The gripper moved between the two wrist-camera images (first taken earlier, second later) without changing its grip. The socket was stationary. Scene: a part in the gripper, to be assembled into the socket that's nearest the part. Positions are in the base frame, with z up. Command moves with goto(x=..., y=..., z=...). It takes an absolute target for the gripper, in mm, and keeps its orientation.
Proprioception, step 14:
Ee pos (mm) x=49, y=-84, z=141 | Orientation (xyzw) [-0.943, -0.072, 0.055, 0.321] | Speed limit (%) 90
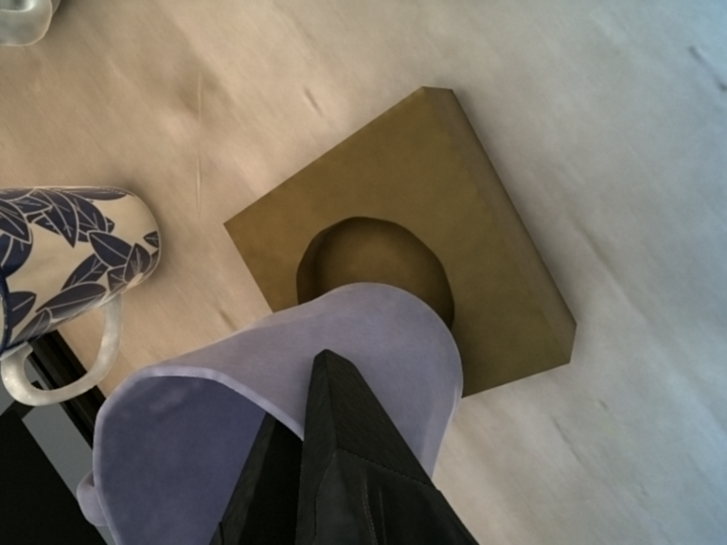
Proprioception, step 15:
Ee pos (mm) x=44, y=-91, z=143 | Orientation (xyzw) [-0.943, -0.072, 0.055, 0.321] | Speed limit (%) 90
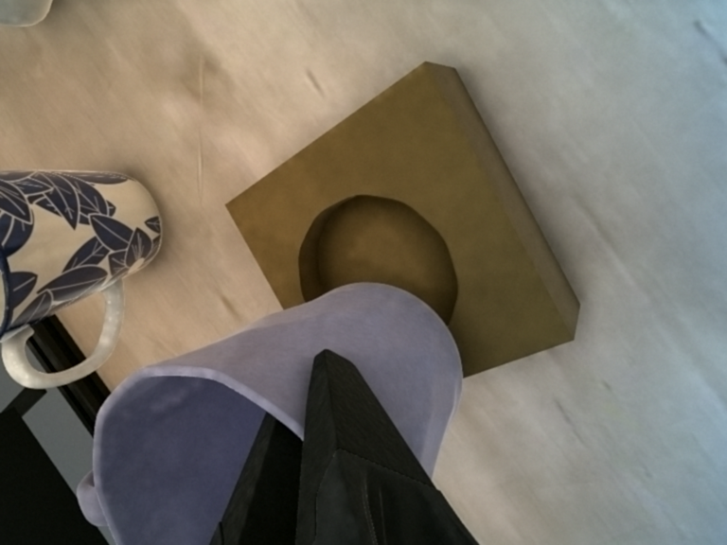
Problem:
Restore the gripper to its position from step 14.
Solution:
goto(x=49, y=-84, z=141)

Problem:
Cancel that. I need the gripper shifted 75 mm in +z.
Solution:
goto(x=44, y=-91, z=218)

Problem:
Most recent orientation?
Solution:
[-0.943, -0.072, 0.055, 0.321]
